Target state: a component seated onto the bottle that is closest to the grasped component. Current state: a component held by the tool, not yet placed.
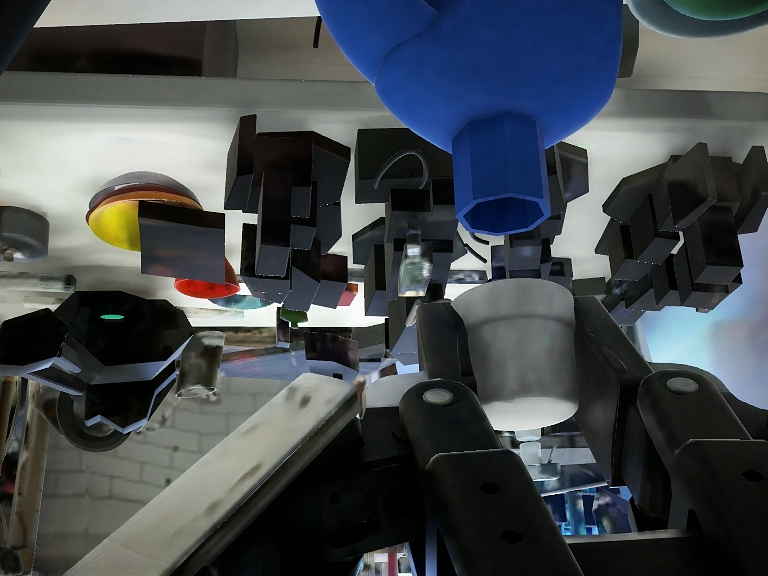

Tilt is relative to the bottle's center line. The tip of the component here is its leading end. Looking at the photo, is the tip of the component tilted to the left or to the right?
To the left.

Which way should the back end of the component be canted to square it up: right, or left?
It should be canted left.

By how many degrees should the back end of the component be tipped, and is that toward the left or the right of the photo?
2°, toward the left.

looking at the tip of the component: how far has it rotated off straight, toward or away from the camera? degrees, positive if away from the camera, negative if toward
+5°
